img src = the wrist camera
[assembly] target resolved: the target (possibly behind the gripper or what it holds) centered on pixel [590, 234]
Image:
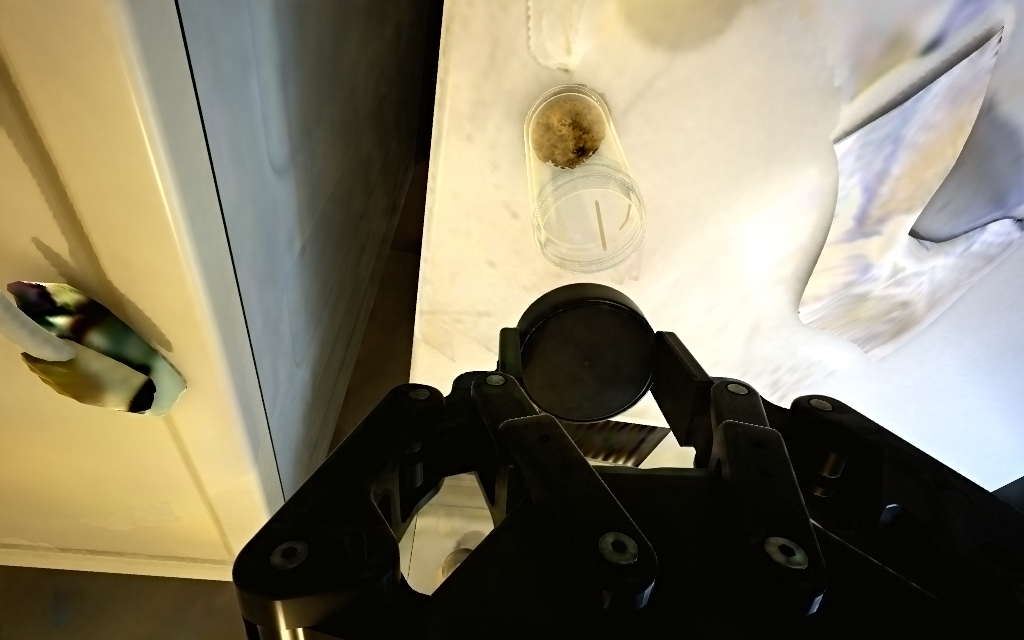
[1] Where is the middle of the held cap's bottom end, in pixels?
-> (580, 345)
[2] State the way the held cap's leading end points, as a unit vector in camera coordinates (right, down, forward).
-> [-0.01, -0.43, 0.90]
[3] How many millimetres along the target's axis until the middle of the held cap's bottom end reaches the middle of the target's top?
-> 44 mm
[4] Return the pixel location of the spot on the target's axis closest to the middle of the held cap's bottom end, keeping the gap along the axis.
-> (606, 308)
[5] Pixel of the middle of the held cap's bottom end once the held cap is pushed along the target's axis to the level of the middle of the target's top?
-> (570, 270)
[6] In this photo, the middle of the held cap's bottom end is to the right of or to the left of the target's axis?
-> Left
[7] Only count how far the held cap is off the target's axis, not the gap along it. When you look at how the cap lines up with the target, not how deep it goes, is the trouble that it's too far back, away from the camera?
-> Yes
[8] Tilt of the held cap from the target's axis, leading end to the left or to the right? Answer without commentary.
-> Left
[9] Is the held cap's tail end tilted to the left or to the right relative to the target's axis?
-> Right
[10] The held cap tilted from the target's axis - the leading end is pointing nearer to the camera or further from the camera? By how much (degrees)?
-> Further, 18°
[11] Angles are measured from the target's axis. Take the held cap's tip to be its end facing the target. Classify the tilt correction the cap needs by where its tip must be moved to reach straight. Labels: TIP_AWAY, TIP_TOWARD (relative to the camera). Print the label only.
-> TIP_TOWARD
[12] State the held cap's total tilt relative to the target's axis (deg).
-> 19°
